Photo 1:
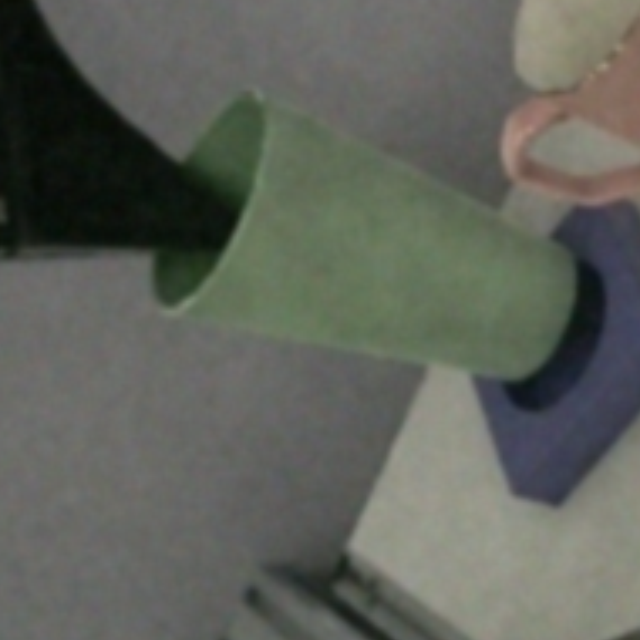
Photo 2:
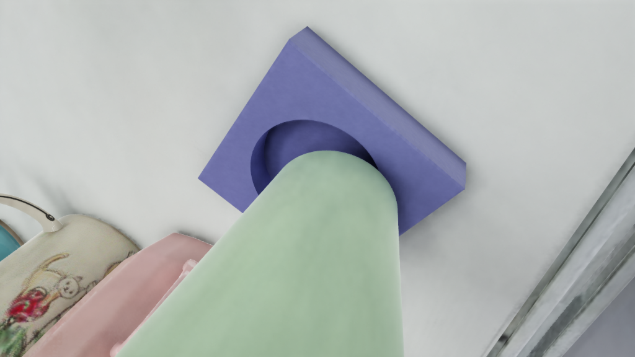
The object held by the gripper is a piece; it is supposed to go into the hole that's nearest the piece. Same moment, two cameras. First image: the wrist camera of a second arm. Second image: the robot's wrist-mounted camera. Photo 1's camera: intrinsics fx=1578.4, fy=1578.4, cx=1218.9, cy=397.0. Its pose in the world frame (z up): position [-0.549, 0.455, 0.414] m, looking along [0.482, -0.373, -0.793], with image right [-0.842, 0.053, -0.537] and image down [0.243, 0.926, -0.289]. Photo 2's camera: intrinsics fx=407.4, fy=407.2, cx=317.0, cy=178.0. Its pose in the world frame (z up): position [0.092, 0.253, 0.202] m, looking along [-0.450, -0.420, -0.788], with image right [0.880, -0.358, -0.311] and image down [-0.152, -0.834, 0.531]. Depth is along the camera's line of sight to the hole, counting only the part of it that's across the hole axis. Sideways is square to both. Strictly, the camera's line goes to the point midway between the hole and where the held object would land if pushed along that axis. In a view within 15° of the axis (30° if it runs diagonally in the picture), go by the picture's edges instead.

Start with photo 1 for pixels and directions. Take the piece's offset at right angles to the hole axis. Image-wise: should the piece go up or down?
Down
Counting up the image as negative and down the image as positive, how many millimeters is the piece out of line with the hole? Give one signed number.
-6.2 mm
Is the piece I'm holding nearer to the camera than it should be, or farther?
It's farther than it should be.
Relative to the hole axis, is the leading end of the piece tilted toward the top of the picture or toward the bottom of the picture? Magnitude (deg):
1 deg up
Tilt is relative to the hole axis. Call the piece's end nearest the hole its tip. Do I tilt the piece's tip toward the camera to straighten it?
No.
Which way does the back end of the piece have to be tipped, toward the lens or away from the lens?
Toward the lens
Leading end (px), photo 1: (536, 313)
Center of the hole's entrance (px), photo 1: (552, 334)
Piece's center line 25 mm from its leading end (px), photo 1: (480, 293)
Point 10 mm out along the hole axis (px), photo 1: (531, 327)
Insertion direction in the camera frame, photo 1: [0.54, 0.29, 0.79]
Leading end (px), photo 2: (334, 203)
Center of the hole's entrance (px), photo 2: (313, 183)
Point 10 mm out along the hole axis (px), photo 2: (306, 194)
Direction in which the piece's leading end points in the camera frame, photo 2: [0.25, -0.53, 0.81]
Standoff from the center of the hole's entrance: 3.1 mm
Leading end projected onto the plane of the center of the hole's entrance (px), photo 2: (336, 199)
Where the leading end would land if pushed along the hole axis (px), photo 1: (543, 315)
